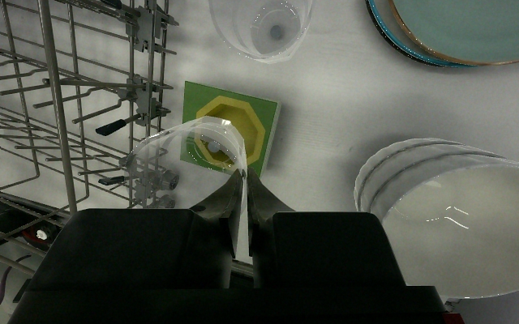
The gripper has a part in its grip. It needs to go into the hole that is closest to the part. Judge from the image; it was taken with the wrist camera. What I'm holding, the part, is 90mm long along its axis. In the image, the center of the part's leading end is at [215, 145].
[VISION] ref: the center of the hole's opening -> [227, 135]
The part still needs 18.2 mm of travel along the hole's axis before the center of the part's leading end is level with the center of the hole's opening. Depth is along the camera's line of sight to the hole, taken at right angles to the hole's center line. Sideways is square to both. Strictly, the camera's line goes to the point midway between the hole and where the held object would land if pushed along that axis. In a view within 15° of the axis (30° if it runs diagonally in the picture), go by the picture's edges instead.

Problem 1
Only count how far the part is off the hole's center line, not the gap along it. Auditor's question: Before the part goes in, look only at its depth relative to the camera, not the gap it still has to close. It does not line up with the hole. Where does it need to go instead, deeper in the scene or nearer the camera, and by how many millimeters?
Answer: Nearer the camera, 11 mm
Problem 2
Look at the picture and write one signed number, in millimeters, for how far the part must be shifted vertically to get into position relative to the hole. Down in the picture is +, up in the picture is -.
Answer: -2 mm
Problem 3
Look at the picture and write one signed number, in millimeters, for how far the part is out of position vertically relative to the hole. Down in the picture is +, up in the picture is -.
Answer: +2 mm
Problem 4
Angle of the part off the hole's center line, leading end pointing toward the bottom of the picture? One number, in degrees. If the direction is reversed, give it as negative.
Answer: -11.5
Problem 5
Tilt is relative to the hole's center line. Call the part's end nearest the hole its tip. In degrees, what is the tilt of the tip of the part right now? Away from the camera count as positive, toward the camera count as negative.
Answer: +8.6°
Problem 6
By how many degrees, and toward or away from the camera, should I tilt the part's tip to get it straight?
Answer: 8.6 degrees, toward the camera.
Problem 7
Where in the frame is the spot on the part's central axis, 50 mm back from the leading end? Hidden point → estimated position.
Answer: [203, 164]
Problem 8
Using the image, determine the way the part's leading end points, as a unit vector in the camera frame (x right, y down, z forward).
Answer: [-0.01, -0.43, 0.90]
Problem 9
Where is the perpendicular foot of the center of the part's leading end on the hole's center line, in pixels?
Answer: [221, 138]
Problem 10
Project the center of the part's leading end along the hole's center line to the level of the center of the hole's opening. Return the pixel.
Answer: [221, 141]
